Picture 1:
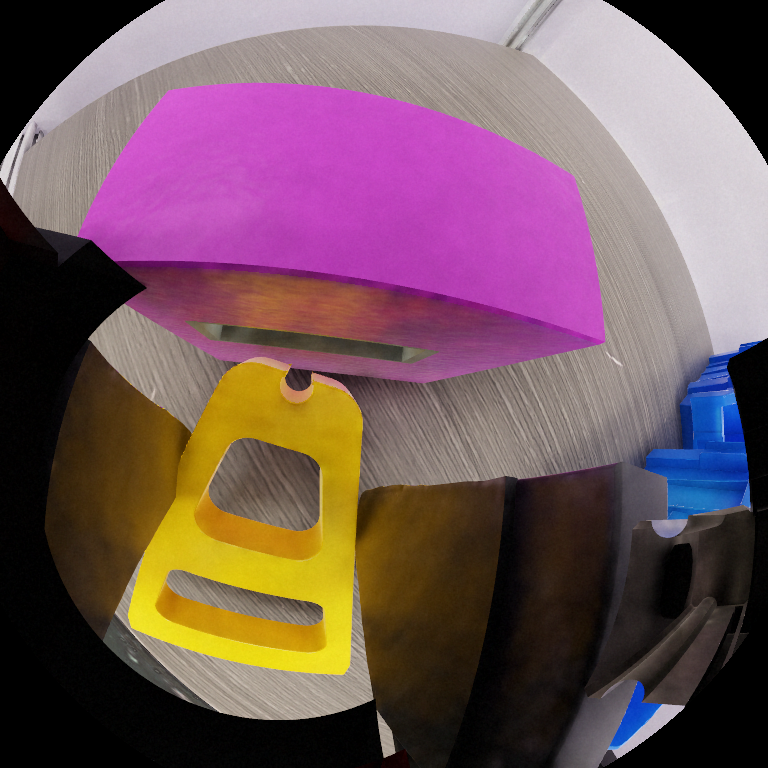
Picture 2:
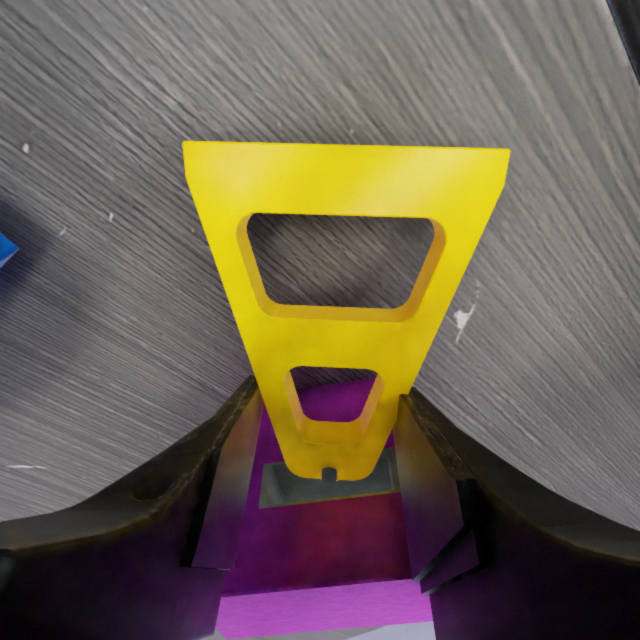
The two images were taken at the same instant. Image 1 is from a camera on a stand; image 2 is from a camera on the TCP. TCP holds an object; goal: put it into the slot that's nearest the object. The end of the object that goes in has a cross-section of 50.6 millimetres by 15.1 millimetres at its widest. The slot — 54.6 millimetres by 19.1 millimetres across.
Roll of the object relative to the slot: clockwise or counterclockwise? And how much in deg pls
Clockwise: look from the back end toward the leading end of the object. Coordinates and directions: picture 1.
3 degrees clockwise
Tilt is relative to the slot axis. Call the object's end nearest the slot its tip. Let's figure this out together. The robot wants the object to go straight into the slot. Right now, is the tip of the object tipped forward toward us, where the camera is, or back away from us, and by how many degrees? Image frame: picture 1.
Forward toward us, 14 degrees.
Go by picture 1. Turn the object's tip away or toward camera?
away
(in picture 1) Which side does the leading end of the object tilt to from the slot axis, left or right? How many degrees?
11 degrees right
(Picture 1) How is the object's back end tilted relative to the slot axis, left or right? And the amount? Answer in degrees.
11 degrees left
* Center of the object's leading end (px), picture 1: [301, 370]
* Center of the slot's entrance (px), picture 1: [310, 343]
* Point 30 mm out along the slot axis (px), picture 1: [299, 461]
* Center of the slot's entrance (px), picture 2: [328, 476]
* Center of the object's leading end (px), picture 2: [329, 467]
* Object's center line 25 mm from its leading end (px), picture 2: [331, 418]
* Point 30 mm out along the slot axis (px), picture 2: [316, 433]
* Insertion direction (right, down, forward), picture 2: [0.18, 0.81, 0.56]
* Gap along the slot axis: 7 mm
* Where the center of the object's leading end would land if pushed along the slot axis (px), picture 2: [332, 476]
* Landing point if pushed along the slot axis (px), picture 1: [305, 342]
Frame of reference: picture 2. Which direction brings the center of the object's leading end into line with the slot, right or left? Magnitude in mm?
1 mm left
